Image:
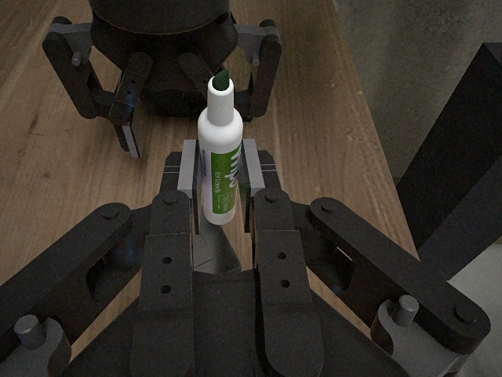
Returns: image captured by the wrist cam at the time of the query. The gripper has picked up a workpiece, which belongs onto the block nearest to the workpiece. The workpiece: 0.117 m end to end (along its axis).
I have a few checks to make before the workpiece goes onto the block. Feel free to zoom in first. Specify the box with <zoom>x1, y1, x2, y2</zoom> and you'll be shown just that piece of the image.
<zoom>30, 50, 340, 360</zoom>
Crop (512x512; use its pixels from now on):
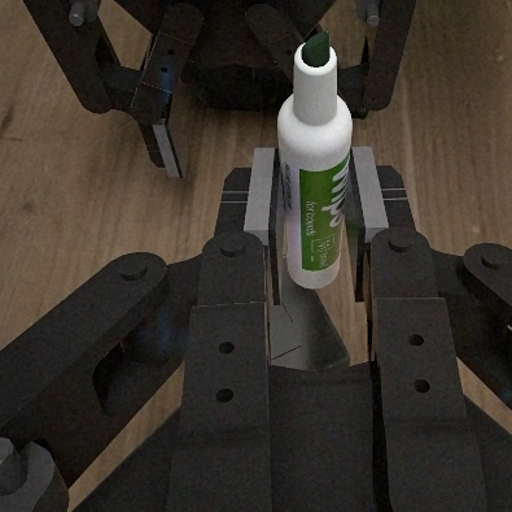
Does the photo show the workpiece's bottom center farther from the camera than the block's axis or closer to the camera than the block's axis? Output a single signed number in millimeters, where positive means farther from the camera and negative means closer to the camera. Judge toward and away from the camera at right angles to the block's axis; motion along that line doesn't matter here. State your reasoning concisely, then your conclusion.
Bottom at (313, 264), block at (257, 327)
Gap along the axis ≈ 28.9 mm
Pushed straight on, it lands at (314, 305)
Its miss has a component of 13.9 px farther from the camera
Scale that way ≈ 2.31 px/mm
Offset = 13.9 / 2.31 = 6.0 mm
So: 6.0
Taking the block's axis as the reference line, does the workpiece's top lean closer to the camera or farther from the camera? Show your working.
Bottom at (313, 264)
50 mm back along its center line: (313, 201)
If it were straight, that would be at (310, 167)
The difference has a component of 31.2 px closer to the camera
At about 2.71 px/mm, that's 31.2 / 2.71 = 11.5 mm
Its top leans asin(11.5 / 50) = 13° that way, so its bottom points farther from the camera
So: Closer
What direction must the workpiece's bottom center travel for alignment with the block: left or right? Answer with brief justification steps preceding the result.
Bottom at (313, 264), block at (257, 327)
Gap along the axis ≈ 28.9 mm
Pushed straight on, it lands at (314, 305)
Its miss has a component of 59.6 px right
Scale that way ≈ 2.64 px/mm
Offset = 59.6 / 2.64 = 22.6 mm
So: Left
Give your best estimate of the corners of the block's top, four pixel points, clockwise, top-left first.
(166, 298), (294, 249), (352, 357), (212, 421)
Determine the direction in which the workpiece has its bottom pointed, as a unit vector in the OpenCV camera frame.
[-0.08, 0.40, 0.91]
